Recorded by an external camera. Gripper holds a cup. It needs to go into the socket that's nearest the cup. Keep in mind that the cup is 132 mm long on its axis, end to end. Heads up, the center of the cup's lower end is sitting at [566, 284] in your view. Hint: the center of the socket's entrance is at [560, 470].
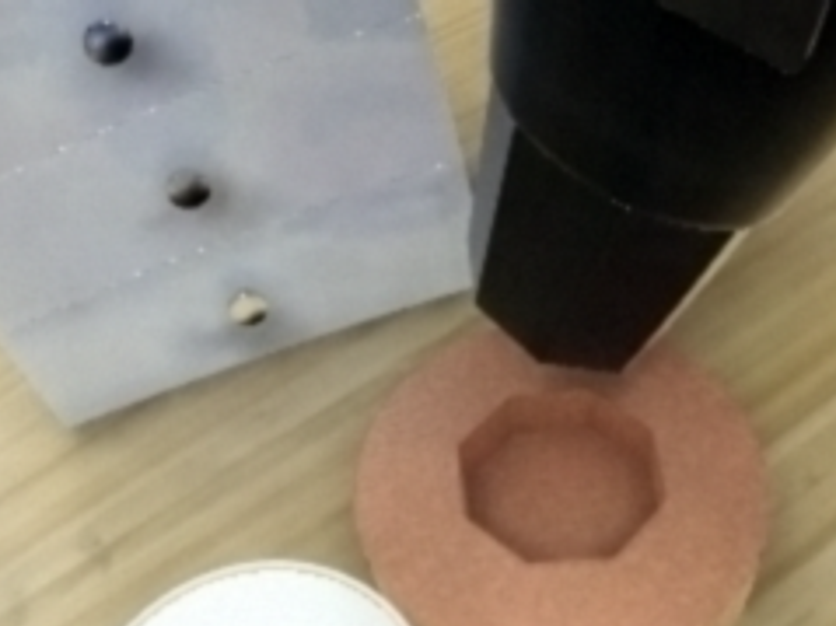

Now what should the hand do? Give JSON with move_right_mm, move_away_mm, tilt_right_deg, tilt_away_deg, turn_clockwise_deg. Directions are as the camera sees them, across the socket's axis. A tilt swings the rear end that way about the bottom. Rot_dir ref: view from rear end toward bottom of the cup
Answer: {"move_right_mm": -6.0, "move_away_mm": -24.2, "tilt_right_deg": -20, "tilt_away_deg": 11, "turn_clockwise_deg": 0}
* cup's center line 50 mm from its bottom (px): [628, 146]
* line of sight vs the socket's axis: 37°
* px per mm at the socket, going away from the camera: 3.0
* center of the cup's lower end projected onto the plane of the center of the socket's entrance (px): [576, 401]
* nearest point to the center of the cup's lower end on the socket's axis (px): [549, 355]
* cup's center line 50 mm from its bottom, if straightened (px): [541, 113]
